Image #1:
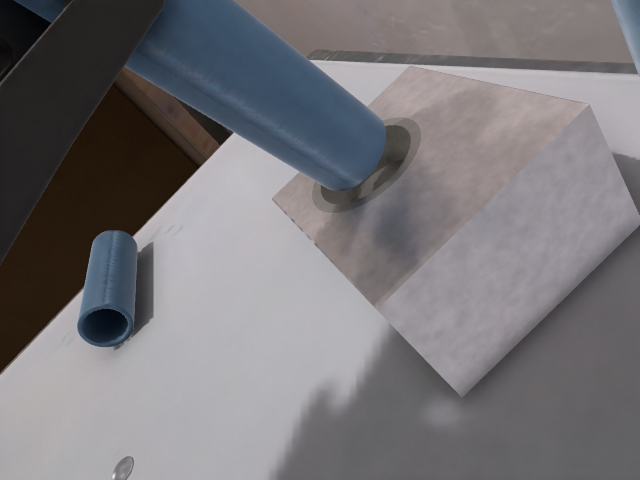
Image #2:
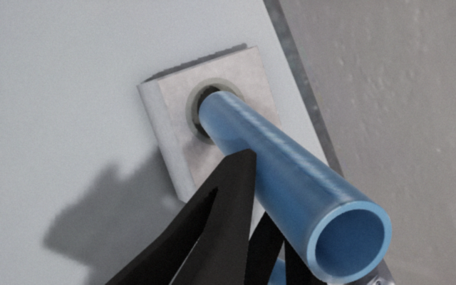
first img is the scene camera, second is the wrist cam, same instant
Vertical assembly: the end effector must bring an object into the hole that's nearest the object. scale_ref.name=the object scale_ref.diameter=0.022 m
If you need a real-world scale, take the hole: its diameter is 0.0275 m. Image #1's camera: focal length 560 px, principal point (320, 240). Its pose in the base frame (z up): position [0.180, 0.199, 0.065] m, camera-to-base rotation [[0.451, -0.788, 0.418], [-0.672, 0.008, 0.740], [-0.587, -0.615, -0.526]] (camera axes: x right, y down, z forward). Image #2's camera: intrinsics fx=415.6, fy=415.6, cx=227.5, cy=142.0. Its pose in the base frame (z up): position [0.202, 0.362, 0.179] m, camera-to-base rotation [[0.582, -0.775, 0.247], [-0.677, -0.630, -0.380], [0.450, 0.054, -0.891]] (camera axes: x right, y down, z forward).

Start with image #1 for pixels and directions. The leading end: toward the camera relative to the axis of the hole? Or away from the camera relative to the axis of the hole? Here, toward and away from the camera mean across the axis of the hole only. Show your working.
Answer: Image #1: leading end at (351, 151), hole at (363, 163)
Image #2: leading end at (221, 113), hole at (217, 111)
Let g be the gap along the axis, d the offset away from image #1's camera, and s the offset to the right in image #1
s ≈ -0.6 mm
In image #1 it looks 4.3 mm out along the axis: 0.88 g + 0.48 d = 4.3
In image #2 it looks 0.9 mm across the axis (down is positive): -0.99 d - 0.14 s = 0.9
Solving: g = 5.3 mm, d = -0.8 mm
Answer: Toward

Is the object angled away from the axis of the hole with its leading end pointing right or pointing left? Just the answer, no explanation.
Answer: Right

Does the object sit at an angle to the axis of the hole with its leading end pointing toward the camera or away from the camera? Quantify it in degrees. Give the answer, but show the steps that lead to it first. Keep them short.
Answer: If it were straight, the object would be seen about 63° from end-on
It's seen about 50° from end-on
Its rear end leans 63 - 50 = 13° toward the camera, so its leading end points away from the camera
Answer: Away, 13°

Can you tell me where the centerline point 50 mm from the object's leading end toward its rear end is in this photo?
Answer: (187, 37)

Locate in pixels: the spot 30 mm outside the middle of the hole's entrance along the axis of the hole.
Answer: (292, 73)

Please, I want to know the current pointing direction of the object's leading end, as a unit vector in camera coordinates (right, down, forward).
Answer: [0.67, 0.33, 0.66]

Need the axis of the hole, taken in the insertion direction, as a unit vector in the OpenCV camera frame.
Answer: [0.59, 0.62, 0.53]

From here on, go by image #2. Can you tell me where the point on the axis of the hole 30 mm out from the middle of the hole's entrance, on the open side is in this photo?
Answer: (247, 110)

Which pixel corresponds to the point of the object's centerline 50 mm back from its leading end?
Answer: (256, 148)

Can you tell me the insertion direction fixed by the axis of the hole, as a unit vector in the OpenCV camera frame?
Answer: [-0.45, -0.05, 0.89]

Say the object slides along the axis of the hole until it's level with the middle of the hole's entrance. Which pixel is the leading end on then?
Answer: (216, 113)

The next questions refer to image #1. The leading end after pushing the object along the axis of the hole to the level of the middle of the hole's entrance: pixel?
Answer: (363, 166)

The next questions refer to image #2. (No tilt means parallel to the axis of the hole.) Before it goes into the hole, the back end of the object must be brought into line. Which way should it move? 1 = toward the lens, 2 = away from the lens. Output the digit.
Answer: 2
